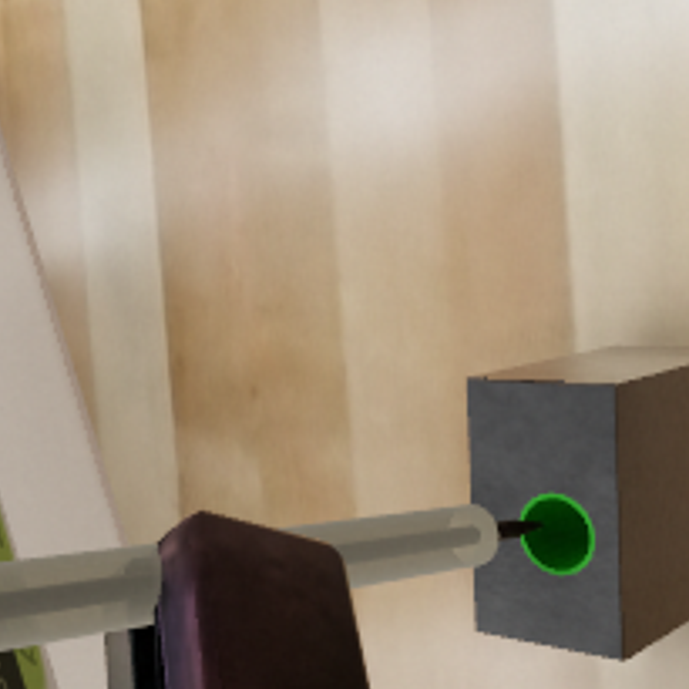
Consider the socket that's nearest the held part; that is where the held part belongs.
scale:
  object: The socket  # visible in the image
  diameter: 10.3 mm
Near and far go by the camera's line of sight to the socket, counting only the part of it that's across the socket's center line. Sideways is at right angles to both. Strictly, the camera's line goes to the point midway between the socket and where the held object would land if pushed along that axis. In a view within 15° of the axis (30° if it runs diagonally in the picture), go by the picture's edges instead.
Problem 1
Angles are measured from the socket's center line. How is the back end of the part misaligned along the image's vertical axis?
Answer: Tilted up
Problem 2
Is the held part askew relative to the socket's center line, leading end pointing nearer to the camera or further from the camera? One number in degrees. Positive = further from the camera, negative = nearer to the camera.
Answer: -2
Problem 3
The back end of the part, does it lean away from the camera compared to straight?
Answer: Yes
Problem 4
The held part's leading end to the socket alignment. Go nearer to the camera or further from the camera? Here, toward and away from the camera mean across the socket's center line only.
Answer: nearer
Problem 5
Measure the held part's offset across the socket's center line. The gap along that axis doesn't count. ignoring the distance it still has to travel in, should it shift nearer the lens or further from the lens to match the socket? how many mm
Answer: nearer the lens, 1.5 mm
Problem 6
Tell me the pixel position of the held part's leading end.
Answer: [540, 524]
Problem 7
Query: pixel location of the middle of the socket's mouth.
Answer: [556, 534]
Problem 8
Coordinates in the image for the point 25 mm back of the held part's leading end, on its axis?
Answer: [430, 541]
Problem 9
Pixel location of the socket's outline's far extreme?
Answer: [526, 546]
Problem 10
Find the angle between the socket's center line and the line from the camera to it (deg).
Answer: 31
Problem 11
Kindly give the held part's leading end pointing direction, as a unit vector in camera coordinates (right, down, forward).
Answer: [0.74, 0.02, 0.68]
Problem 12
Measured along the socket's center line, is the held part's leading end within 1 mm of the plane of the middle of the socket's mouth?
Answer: yes
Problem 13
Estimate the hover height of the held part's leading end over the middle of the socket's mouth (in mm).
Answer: 0.2
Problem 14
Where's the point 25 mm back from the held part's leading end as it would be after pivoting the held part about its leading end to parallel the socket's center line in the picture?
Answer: [444, 564]
